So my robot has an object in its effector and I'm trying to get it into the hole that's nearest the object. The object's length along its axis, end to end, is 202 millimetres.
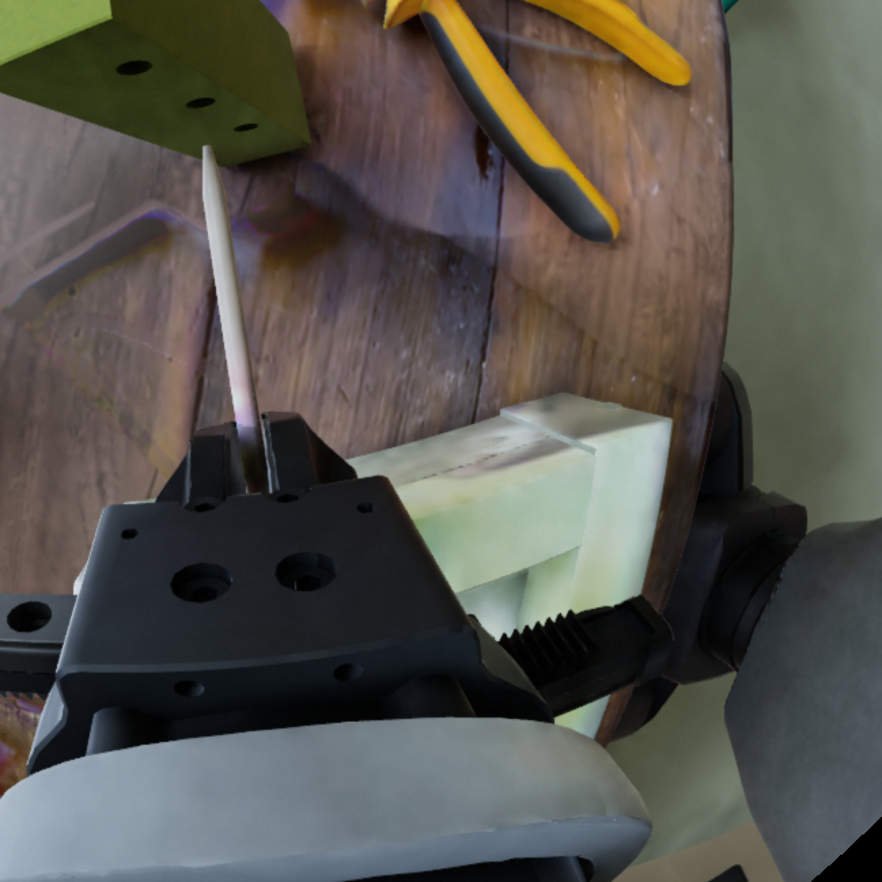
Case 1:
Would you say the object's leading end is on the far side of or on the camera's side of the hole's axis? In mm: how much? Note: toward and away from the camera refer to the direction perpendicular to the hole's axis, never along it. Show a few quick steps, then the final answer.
Leading end at (207, 146), hole at (200, 103)
Gap along the axis ≈ 11.9 mm
Pushed straight in, it lands at (199, 101)
Its miss has a component of 1.9 px towards the camera
Scale that way ≈ 1.22 px/mm
Offset = 1.9 / 1.22 = 1.6 mm
Final answer: 1.6 mm to the camera's side
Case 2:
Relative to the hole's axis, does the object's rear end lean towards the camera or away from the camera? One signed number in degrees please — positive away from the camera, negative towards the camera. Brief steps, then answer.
If it were straight, the object would be seen about 76° from end-on
It's seen about 71° from end-on
Its rear end leans 76 - 71 = 5° towards the camera, so its leading end points away from the camera
Final answer: -5
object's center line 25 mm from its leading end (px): (222, 244)
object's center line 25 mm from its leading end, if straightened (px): (223, 245)
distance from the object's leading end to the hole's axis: 1.6 mm
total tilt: 5°
